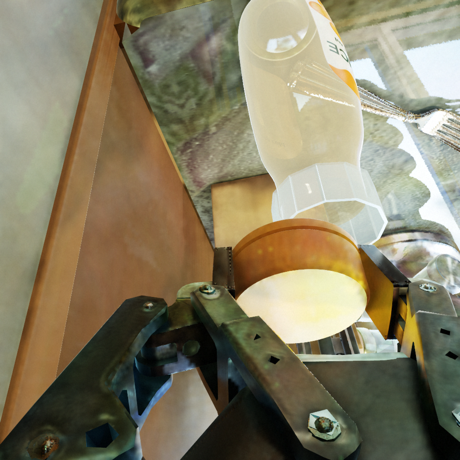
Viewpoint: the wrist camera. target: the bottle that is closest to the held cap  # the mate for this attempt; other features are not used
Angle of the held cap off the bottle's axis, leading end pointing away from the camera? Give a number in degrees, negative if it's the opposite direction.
10

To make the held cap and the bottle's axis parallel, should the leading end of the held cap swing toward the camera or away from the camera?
toward

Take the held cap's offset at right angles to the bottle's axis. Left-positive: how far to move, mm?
-18 mm

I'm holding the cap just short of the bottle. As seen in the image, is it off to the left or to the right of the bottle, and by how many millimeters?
To the left, 18 mm
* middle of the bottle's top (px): x=330, y=234
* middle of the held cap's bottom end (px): x=292, y=262
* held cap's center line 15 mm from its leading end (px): x=297, y=291
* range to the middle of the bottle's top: 17.9 cm
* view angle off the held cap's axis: 50°
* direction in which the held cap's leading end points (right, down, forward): [-0.02, -0.70, 0.72]
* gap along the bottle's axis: 12 mm
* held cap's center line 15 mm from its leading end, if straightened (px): x=298, y=295
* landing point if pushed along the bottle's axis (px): x=287, y=238
